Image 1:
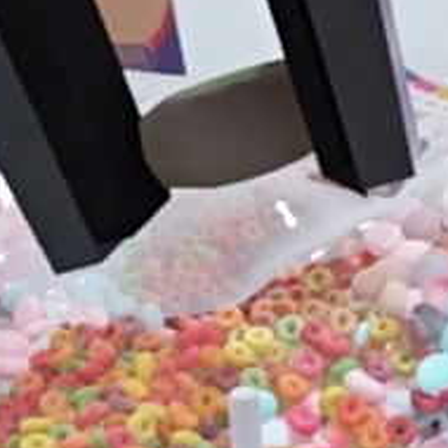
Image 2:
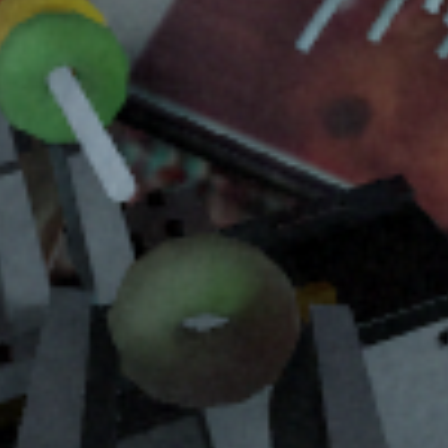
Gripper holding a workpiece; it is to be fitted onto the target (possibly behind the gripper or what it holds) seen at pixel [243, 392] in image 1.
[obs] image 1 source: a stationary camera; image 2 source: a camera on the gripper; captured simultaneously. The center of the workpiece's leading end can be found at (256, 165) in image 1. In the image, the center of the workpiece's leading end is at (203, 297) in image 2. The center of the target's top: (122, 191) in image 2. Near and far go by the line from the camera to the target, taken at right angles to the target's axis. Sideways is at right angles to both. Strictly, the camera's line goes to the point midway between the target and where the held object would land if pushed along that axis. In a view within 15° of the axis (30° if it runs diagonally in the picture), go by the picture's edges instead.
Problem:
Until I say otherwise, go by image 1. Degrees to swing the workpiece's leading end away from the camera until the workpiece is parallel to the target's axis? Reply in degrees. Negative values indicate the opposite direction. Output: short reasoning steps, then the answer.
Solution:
If it were straight, the workpiece would be seen about 82° from end-on
It's seen about 80° from end-on
Its rear end leans 82 - 80 = 2° nearer to the camera, so its leading end points further from the camera
=> -2

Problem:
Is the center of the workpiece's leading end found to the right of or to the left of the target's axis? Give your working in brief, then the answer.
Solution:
Leading end at (256, 165), target at (243, 392)
Gap along the axis ≈ 22.3 mm
Pushed straight on, it lands at (266, 391)
Its miss has a component of 22.3 px to the right
Scale that way ≈ 10.09 px/mm
Offset = 22.3 / 10.09 = 2.2 mm
=> Right
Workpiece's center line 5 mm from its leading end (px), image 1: (237, 110)
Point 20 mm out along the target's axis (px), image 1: (233, 190)
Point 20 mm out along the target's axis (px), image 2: (175, 289)
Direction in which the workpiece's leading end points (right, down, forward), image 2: [-0.06, -0.53, 0.85]
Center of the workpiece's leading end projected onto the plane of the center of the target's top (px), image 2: (141, 187)
